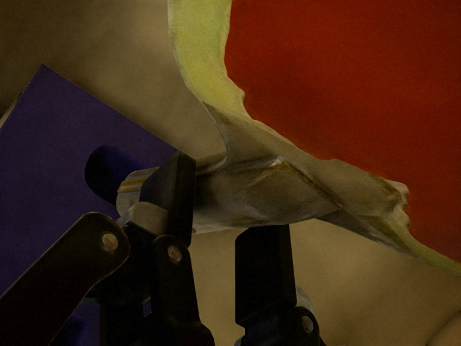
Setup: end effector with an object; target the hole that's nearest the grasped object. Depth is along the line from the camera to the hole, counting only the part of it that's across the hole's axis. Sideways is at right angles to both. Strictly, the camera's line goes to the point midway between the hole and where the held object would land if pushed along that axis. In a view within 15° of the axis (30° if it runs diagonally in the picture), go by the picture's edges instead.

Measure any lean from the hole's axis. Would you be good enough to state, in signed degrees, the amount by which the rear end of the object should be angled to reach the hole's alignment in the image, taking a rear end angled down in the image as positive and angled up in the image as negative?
-11°
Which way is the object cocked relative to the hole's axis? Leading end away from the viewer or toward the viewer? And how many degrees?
11° away
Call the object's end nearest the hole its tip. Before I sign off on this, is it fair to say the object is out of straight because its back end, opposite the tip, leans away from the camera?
No
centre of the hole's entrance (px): [122, 179]
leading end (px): [150, 205]
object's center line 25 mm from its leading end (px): [180, 201]
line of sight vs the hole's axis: 35°
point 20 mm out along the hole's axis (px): [142, 162]
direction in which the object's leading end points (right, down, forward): [-0.60, 0.13, 0.79]
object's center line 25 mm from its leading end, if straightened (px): [180, 185]
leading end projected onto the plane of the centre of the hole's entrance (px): [130, 219]
